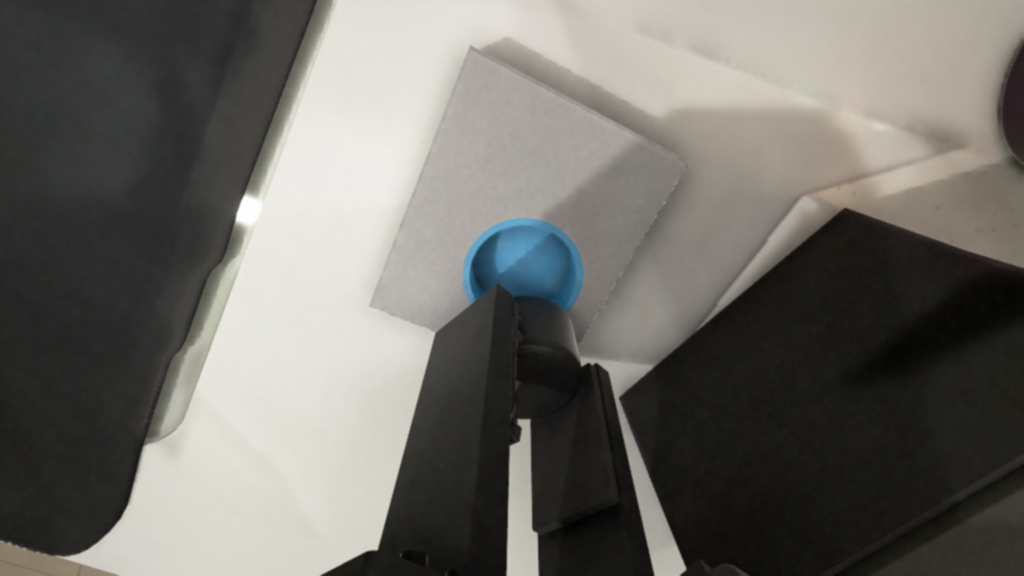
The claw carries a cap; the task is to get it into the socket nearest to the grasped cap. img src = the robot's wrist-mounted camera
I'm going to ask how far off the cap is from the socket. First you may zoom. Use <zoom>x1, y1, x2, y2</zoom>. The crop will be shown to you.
<zoom>320, 100, 650, 430</zoom>
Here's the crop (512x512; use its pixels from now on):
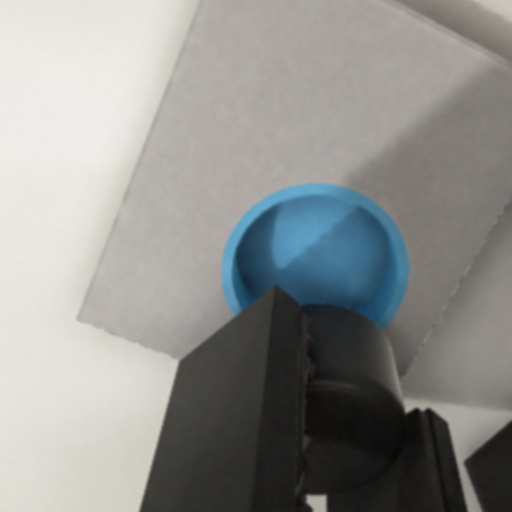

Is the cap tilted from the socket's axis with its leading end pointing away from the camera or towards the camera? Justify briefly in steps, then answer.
Leading end at (315, 364)
20 mm back along its center line: (320, 431)
If it were straight, that would be at (320, 414)
The difference has a component of 17.7 px away from the camera
At about 4.33 px/mm, that's 17.7 / 4.33 = 4.1 mm
Its back end leans asin(4.1 / 20) = 12° that way, so its leading end points towards the camera
Answer: towards

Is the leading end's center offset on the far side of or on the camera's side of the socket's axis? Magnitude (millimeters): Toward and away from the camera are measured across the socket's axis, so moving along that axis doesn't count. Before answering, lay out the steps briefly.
Leading end at (315, 364), socket at (315, 275)
Gap along the axis ≈ 7.2 mm
Pushed straight in, it lands at (314, 349)
Its miss has a component of 73.6 px away from the camera
Scale that way ≈ 4.04 px/mm
Offset = 73.6 / 4.04 = 18.2 mm
Answer: far side, 18.2 mm
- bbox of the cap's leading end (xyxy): [238, 302, 392, 419]
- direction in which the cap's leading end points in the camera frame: [-0.03, -0.57, 0.82]
